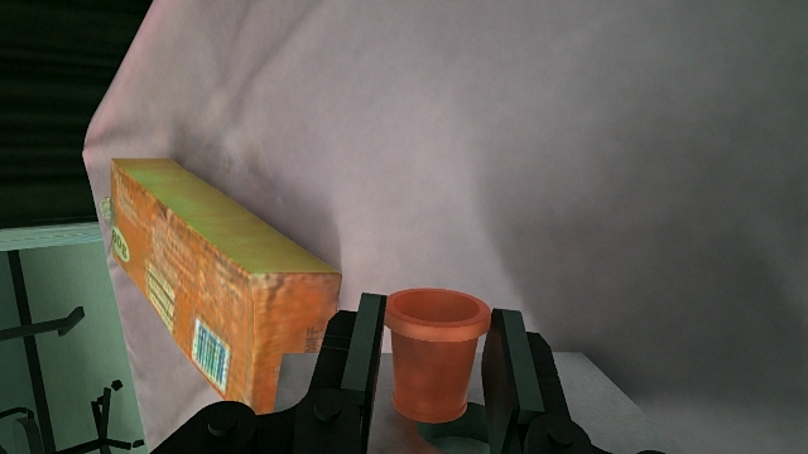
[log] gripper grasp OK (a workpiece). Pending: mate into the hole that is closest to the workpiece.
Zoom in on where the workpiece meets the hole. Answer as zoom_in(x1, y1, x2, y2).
zoom_in(310, 184, 580, 454)
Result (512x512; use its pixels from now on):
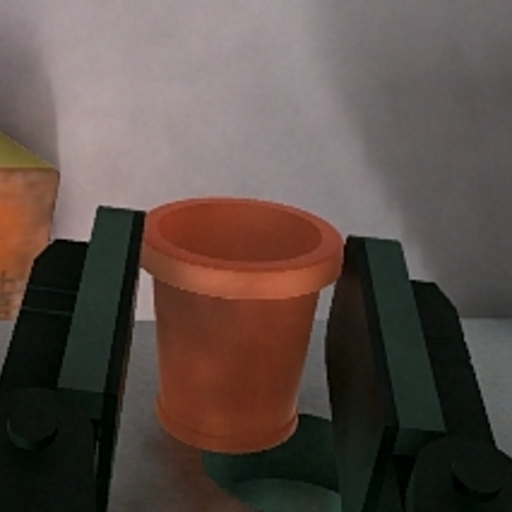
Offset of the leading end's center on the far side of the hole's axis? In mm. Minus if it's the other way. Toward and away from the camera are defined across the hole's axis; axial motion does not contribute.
6.8
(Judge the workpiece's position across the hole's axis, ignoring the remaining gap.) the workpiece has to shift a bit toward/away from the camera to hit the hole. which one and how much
toward, 6.8 mm
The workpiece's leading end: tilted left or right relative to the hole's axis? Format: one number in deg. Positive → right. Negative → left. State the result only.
0
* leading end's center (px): (226, 415)
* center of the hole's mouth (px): (295, 460)
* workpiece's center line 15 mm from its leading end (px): (232, 323)
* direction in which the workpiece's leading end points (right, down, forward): [-0.05, 0.97, 0.22]
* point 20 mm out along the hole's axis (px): (308, 330)
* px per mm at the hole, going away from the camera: 3.8
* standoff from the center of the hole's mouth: 1.9 mm
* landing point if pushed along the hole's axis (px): (225, 426)
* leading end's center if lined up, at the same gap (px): (297, 448)
